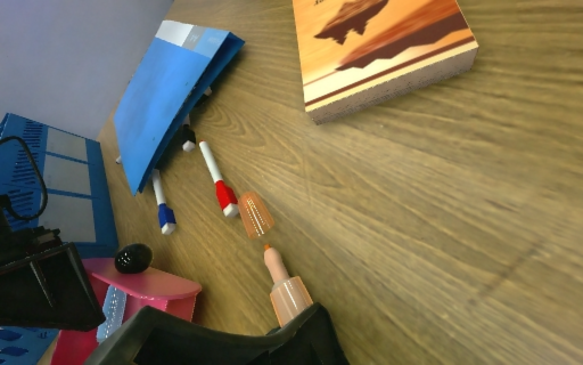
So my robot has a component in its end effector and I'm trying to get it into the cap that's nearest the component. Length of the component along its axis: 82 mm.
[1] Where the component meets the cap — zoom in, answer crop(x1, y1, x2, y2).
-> crop(200, 200, 320, 320)
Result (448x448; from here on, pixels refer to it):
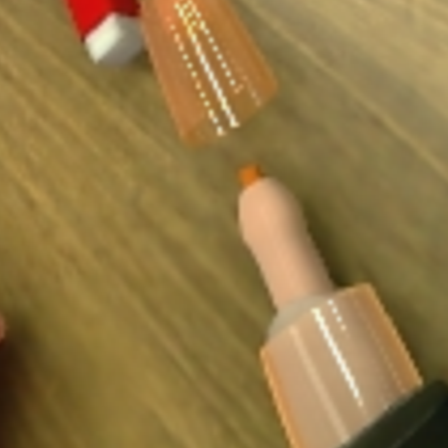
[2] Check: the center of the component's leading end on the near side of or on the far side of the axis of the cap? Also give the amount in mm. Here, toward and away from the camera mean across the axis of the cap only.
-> Hard to tell from this view: probably between 0.0 mm and 11.0 mm to the far side. A closer look or another angle would help.
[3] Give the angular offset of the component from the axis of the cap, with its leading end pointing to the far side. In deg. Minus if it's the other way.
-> 2
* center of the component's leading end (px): (247, 165)
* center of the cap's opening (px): (230, 114)
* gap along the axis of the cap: 11.1 mm
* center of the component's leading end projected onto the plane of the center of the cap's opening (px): (226, 122)
